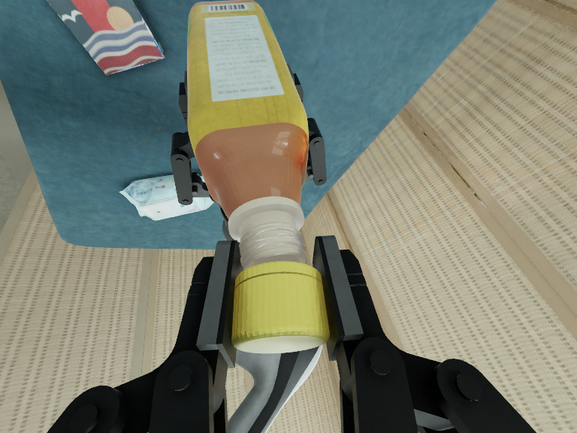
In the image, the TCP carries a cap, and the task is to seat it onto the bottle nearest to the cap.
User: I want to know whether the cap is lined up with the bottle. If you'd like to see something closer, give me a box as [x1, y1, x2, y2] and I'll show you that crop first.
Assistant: [160, 210, 350, 400]
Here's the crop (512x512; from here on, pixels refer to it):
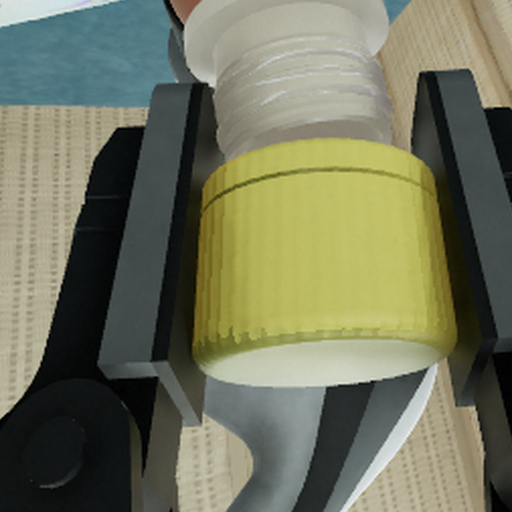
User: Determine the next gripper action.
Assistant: Swing the cap's tail end 8° to the right and 5° away from the viewer, pivoting on its leading end. Shift the cap 5.8 mm away from the viewer. Then slide it straight on.
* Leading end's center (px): (319, 189)
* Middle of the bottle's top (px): (311, 153)
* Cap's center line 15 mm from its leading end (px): (324, 306)
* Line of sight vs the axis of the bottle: 69°
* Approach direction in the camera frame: [-0.22, -0.82, 0.53]
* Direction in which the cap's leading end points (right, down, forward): [-0.07, -0.79, 0.61]
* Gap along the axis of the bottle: 7.5 mm
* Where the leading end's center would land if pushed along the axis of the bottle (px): (309, 138)
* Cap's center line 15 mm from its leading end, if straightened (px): (343, 306)
